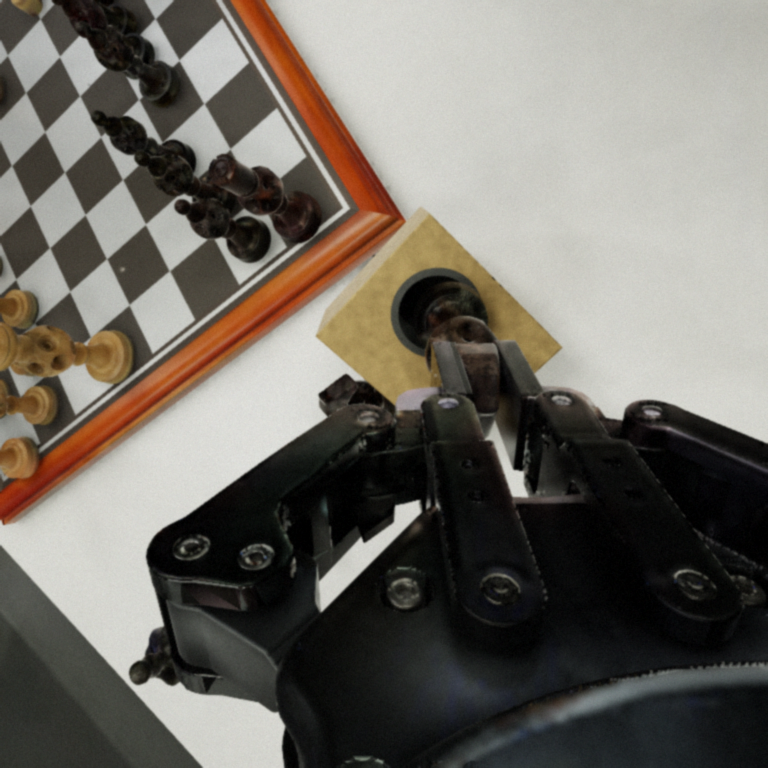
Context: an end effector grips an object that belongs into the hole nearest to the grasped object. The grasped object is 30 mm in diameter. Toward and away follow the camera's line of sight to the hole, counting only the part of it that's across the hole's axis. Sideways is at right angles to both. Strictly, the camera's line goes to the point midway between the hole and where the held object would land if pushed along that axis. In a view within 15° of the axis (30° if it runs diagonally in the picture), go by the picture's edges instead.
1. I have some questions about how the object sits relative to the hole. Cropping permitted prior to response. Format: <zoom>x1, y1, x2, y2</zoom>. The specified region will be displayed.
<zoom>360, 250, 550, 440</zoom>
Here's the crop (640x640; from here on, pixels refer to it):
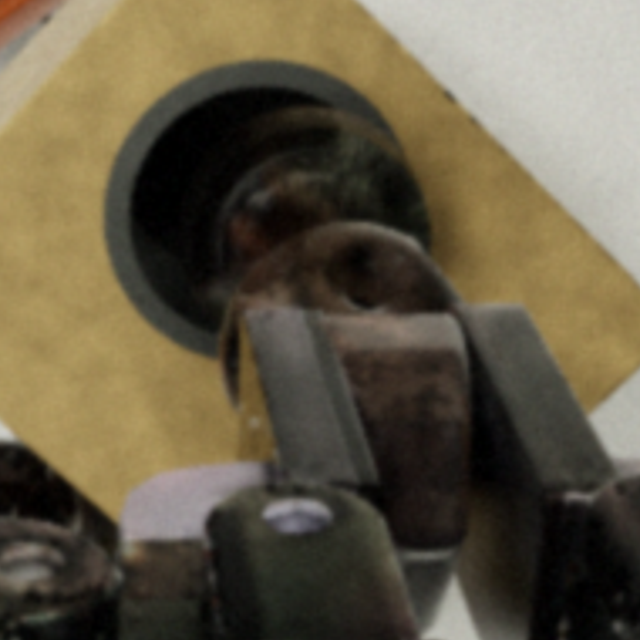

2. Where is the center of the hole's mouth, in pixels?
(258, 216)

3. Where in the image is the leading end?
(300, 228)

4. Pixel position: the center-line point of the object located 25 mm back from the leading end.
(330, 284)

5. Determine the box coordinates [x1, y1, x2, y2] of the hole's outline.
[129, 86, 388, 339]

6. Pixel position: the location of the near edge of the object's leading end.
(250, 117)

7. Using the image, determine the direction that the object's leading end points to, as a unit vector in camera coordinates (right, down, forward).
[-0.02, -0.35, 0.94]

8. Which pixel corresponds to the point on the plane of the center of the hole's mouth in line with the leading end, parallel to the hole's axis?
(300, 227)

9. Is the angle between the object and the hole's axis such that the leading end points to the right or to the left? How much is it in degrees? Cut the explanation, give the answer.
0°

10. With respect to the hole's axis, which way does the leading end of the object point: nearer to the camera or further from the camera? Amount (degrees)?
0°

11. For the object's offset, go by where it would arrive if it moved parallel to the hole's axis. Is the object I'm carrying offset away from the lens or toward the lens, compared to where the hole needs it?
It's offset away from the lens.

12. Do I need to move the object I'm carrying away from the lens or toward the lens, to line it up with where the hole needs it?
I need to move it toward the lens.

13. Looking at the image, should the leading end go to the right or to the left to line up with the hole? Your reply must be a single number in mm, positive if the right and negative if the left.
-4

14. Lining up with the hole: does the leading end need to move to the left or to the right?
left
